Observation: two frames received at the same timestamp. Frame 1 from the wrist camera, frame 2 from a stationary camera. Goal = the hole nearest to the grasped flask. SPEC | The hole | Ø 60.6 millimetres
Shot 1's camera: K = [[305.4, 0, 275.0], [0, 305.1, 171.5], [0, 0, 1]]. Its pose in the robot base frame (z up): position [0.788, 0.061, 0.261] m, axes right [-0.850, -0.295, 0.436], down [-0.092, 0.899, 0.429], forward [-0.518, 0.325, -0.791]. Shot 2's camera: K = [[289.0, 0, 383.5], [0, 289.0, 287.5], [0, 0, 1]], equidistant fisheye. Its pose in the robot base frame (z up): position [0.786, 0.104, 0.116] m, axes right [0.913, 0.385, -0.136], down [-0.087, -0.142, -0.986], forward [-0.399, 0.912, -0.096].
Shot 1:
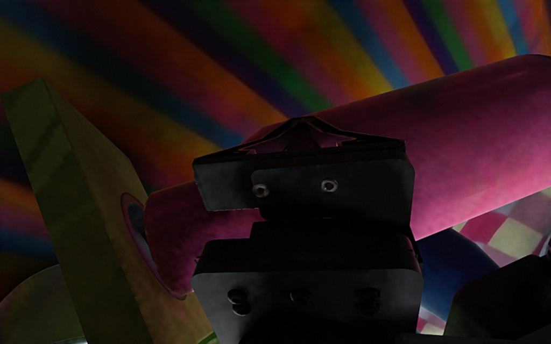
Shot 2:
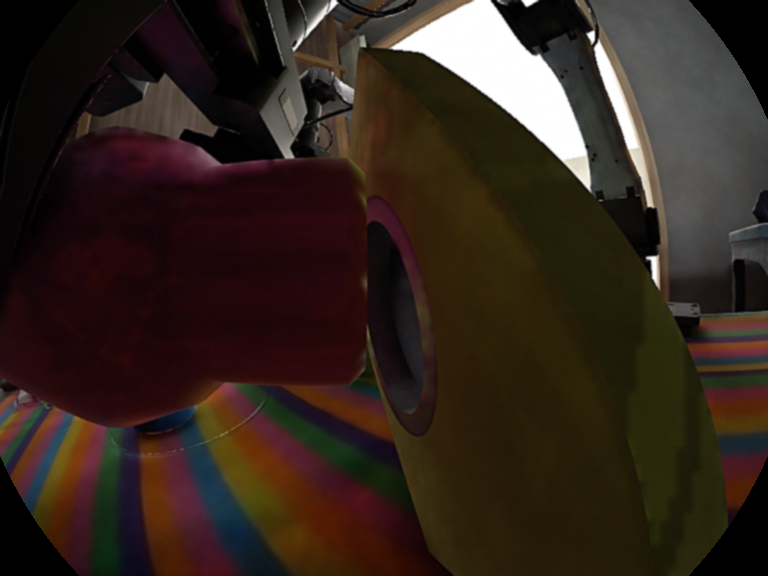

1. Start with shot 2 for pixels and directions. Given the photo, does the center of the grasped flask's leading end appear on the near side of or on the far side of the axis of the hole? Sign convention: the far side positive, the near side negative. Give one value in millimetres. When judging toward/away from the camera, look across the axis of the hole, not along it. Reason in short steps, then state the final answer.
Shot 2: leading end at (362, 271), hole at (383, 318)
Shot 1: leading end at (161, 245), hole at (156, 244)
Let g be the gap along the axis, d the offset away from shot 2's camera, and s the offset downward in shot 2
s ≈ -14.5 mm
In shot 2 it looks 3.4 mm out along the axis: 0.97 g + 0.24 d + 0.02 s = 3.4
In shot 1 it looks 1.6 mm across the axis (down is positive): 0.72 d - 0.69 s = 1.6
Solving: g = 6.7 mm, d = -11.7 mm
Answer: -11.7
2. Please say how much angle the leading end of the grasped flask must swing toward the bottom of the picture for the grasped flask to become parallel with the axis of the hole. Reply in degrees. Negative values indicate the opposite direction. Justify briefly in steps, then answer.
Leading end at (362, 271)
50 mm back along its center line: (193, 274)
If it were straight, that would be at (184, 300)
The difference has a component of 27.6 px toward the top of the picture
At about 3.54 px/mm, that's 27.6 / 3.54 = 7.8 mm
Its tail end leans asin(7.8 / 50) = 9° that way, so its leading end points toward the bottom of the picture
Answer: -9
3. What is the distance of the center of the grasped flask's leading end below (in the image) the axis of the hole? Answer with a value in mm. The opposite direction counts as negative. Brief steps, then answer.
Leading end at (362, 271), hole at (383, 318)
Gap along the axis ≈ 6.6 mm
Pushed straight in, it lands at (385, 268)
Its miss has a component of 49.3 px toward the top of the picture
Scale that way ≈ 3.41 px/mm
Offset = 49.3 / 3.41 = 14.5 mm
Answer: -14.5
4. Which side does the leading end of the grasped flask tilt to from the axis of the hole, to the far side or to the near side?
near side
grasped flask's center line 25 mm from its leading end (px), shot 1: (204, 230)
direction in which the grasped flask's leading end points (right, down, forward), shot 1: [-0.94, 0.30, -0.18]
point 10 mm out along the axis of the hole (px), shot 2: (352, 324)
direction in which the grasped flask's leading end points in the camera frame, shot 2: [0.99, -0.01, 0.11]
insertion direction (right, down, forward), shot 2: [0.95, -0.16, 0.26]
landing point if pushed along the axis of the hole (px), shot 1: (150, 251)
